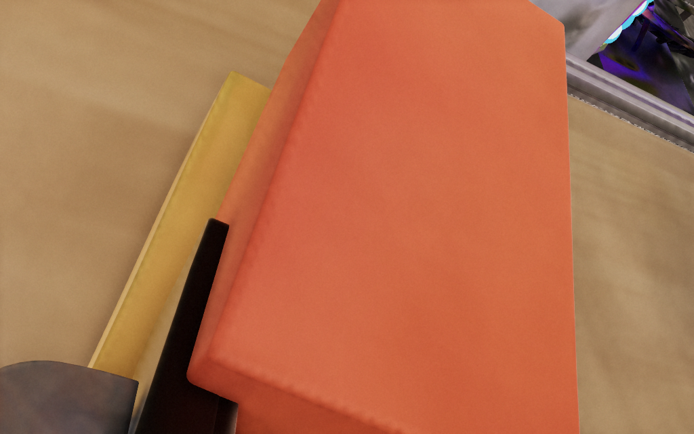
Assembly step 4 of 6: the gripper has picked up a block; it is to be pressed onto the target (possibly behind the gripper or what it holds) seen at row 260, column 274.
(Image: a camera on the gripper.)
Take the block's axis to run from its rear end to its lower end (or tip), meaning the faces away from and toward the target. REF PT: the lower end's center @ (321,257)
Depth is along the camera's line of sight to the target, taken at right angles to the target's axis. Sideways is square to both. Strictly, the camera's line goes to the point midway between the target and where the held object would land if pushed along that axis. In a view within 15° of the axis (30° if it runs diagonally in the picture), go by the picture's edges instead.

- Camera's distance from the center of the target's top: 9.9 cm
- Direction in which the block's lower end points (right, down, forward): [-0.47, 0.49, 0.74]
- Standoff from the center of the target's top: 3.3 mm
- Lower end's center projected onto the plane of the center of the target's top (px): (313,266)
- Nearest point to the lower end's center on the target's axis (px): (283,251)
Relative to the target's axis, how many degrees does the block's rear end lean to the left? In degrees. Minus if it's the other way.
1
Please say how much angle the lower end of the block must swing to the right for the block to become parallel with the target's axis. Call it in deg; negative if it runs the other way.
-1
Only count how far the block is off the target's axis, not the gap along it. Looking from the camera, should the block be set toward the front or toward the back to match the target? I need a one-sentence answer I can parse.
It should be set toward the front.
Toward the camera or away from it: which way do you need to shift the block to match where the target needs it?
Toward
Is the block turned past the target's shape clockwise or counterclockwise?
clockwise
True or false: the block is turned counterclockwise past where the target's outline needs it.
False
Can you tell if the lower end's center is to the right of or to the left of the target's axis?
Right
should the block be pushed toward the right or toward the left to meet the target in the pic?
toward the left
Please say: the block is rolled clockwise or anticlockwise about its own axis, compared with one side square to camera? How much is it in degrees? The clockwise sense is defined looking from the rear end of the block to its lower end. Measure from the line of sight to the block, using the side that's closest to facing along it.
Anticlockwise, 24 degrees
